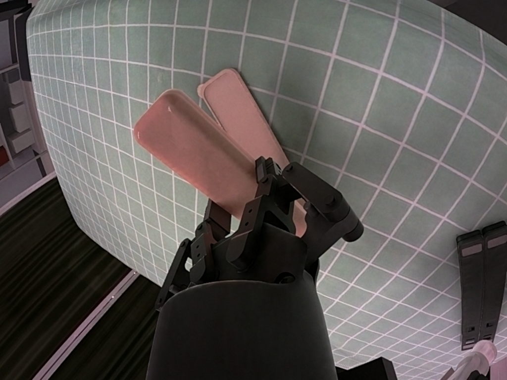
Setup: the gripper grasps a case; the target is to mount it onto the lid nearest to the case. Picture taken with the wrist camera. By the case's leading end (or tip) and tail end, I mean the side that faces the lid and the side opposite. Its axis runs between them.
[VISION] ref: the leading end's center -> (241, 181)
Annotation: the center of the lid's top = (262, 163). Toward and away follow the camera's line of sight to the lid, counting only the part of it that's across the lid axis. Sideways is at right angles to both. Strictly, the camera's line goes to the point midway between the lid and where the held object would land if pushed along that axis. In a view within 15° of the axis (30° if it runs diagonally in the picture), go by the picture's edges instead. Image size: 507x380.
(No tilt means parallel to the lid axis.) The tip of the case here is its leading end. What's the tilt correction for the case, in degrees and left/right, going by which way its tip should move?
27.8° right
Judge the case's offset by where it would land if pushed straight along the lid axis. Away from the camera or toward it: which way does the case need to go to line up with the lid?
away
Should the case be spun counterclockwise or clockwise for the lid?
Clockwise
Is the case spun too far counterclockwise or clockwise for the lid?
Counterclockwise
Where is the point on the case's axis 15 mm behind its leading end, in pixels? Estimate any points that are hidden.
(243, 193)
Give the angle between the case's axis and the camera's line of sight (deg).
37.4
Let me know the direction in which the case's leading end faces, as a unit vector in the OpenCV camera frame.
[-0.12, -0.63, 0.77]
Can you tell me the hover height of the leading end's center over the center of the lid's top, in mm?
45
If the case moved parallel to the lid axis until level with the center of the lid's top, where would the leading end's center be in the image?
(262, 159)
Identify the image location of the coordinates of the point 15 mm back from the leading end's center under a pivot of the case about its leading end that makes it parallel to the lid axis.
(233, 191)
